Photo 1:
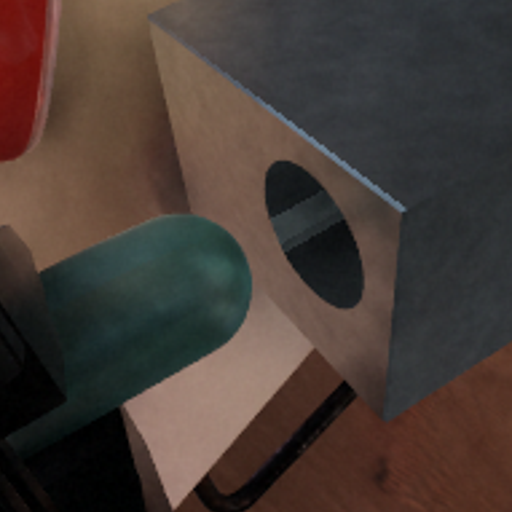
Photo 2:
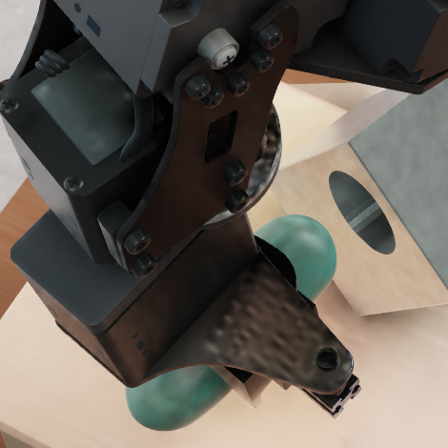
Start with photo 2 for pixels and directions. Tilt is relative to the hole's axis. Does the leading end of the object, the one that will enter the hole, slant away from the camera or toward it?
toward
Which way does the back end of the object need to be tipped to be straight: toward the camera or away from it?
The back end needs to be tipped toward the camera.
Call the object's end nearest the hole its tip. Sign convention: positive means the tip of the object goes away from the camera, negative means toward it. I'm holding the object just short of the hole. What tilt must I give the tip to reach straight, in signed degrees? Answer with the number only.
10
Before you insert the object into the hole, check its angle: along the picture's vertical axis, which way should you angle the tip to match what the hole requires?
Down
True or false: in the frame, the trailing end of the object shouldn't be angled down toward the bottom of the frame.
True
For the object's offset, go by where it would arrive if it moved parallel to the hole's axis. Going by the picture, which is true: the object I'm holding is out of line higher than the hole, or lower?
higher
